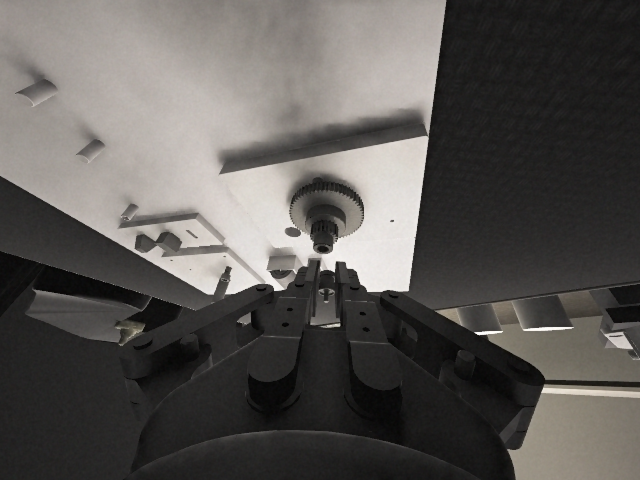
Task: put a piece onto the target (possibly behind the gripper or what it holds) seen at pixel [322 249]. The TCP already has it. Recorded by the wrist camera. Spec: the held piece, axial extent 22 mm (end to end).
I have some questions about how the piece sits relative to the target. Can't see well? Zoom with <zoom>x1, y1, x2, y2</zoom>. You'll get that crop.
<zoom>280, 220, 390, 330</zoom>
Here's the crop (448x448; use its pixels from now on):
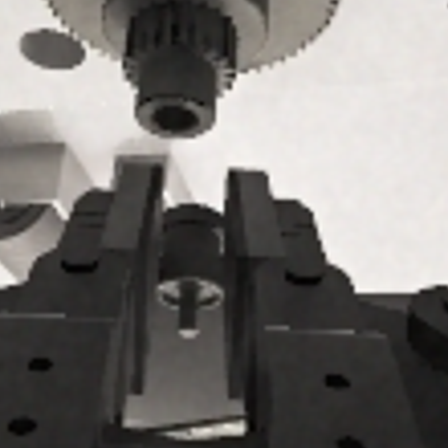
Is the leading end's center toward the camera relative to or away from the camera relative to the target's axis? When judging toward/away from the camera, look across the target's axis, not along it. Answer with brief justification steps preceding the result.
Leading end at (192, 222), target at (174, 119)
Gap along the axis ≈ 16.1 mm
Pushed straight on, it lands at (198, 147)
Its miss has a component of 25.3 px away from the camera
Scale that way ≈ 2.74 px/mm
Offset = 25.3 / 2.74 = 9.2 mm
=> Away
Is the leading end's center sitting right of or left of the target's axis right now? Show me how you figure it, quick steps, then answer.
Leading end at (192, 222), target at (174, 119)
Gap along the axis ≈ 16.1 mm
Pushed straight on, it lands at (198, 147)
Its miss has a component of 26.6 px right
Scale that way ≈ 5.26 px/mm
Offset = 26.6 / 5.26 = 5.1 mm
=> Right
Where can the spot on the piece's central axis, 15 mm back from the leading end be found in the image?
(189, 297)
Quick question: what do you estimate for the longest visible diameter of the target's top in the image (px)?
82
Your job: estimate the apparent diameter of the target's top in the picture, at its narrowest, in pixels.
44
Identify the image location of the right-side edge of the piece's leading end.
(230, 224)
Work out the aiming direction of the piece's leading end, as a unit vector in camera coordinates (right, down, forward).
[0.07, -0.77, 0.63]
